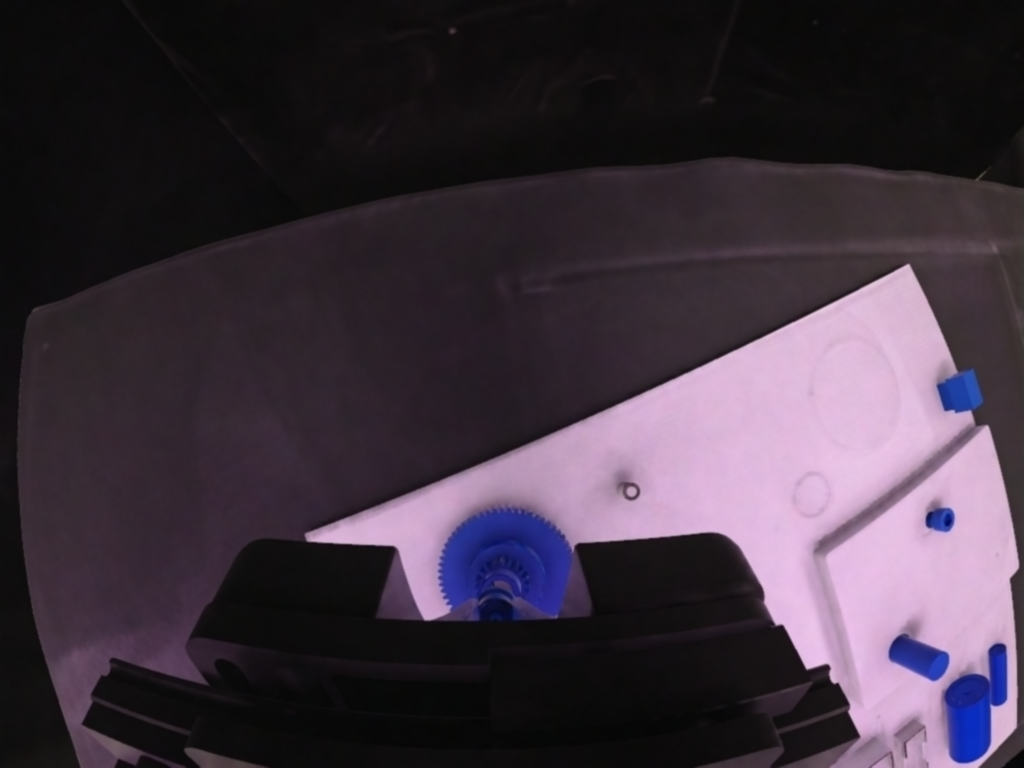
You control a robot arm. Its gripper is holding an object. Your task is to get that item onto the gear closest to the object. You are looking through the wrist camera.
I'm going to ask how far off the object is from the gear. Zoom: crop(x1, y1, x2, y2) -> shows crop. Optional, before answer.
crop(450, 570, 550, 670)
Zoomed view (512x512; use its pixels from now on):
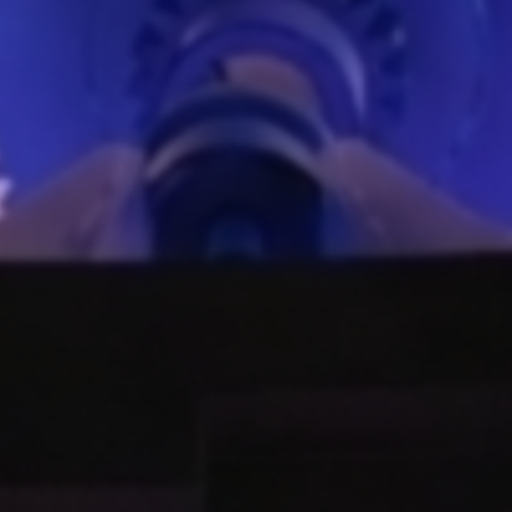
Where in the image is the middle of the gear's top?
(255, 120)
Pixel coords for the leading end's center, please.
(236, 178)
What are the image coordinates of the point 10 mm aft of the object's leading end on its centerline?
(235, 220)
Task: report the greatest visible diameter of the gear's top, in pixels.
206
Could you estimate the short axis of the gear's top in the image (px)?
192
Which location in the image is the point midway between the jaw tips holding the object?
(225, 192)
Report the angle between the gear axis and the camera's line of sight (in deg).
15
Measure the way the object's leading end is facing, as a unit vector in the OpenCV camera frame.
[-0.02, 0.16, 0.99]
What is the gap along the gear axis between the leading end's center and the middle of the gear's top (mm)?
13
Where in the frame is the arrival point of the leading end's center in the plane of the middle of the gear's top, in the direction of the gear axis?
(251, 132)
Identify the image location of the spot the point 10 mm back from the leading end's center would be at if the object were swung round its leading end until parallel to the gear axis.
(223, 218)
